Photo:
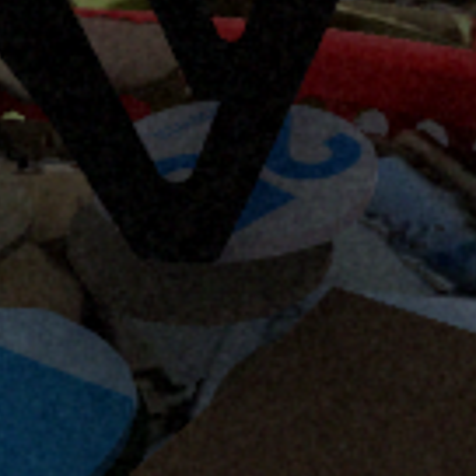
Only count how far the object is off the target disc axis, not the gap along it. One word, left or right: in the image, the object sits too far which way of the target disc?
right
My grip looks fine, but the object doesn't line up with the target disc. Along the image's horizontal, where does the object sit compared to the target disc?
To the right of it.
